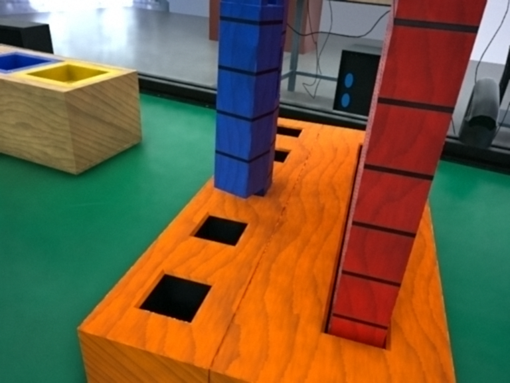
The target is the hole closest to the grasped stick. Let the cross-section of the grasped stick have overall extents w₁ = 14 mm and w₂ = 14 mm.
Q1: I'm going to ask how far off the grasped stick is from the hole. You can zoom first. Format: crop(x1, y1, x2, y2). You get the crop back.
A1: crop(120, 40, 370, 290)
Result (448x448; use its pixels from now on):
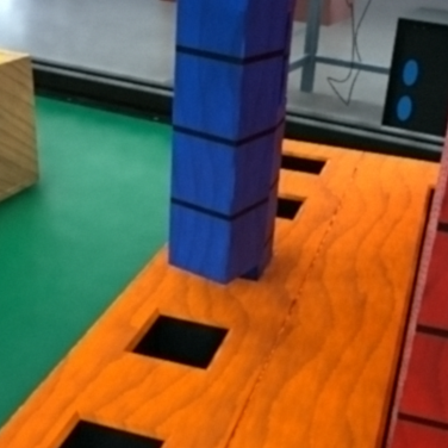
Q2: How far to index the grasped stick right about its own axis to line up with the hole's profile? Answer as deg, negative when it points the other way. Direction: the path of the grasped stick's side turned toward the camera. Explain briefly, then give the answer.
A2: Across its lower end, its midline runs from [187, 253] to [245, 274]
Matched to the hole, that would run from [183, 257] to [249, 270]
So it's rolled about 16° left
Final answer: 16
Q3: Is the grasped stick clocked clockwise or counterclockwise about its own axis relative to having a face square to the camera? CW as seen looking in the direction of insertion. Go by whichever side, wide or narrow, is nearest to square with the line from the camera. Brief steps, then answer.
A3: Across its lower end, its midline runs from [187, 253] to [245, 274]
Square to the camera, that would run from [181, 261] to [250, 266]
So it's rolled about 33° clockwise
Final answer: Clockwise
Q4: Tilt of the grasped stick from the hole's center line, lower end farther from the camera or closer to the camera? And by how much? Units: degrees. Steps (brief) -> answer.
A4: If it were straight, the grasped stick would be seen about 62° from end-on
It's seen about 64° from end-on
Its upper end leans 64 - 62 = 2° farther from the camera, so its lower end points closer to the camera
Final answer: 2 deg closer
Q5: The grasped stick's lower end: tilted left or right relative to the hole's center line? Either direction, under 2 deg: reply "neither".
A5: neither
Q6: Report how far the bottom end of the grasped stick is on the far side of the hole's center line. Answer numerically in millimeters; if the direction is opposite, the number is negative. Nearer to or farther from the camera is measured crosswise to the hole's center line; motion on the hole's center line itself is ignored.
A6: 8.2
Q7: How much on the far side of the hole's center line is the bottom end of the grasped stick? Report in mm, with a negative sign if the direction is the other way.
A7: 8.2
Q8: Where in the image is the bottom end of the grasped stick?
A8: [215, 263]
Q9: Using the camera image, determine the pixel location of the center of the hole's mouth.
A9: [181, 336]
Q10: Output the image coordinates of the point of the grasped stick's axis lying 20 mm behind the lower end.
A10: [222, 169]
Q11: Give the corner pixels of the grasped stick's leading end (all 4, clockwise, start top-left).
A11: [166, 265], [207, 242], [263, 262], [225, 287]
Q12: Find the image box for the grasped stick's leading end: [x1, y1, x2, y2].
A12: [166, 242, 263, 287]
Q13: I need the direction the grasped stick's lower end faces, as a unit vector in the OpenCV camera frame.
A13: [-0.08, 0.89, 0.45]
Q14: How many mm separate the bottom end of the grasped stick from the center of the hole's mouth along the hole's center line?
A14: 12.5 mm
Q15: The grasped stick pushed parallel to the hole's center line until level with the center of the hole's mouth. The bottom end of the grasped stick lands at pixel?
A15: [213, 316]
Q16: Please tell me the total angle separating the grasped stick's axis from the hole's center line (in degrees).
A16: 2
